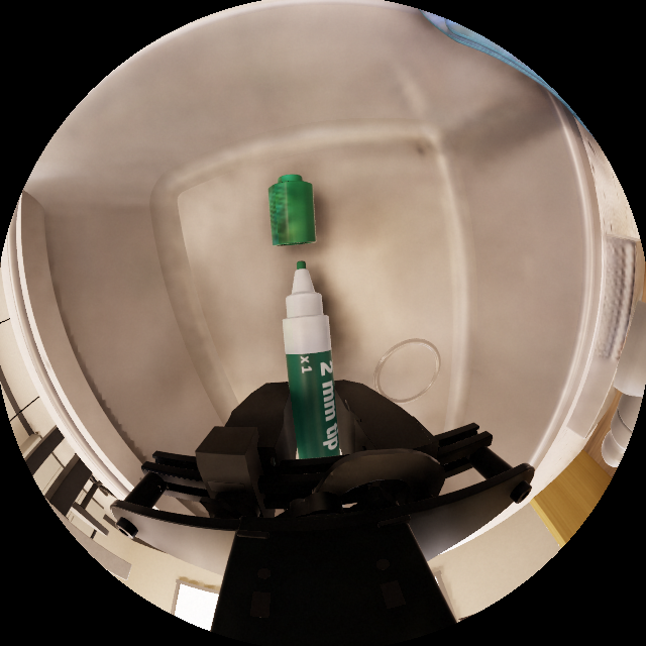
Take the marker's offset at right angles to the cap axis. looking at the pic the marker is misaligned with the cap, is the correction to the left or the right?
to the left

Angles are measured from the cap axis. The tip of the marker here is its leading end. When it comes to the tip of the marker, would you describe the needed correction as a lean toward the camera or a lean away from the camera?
Toward
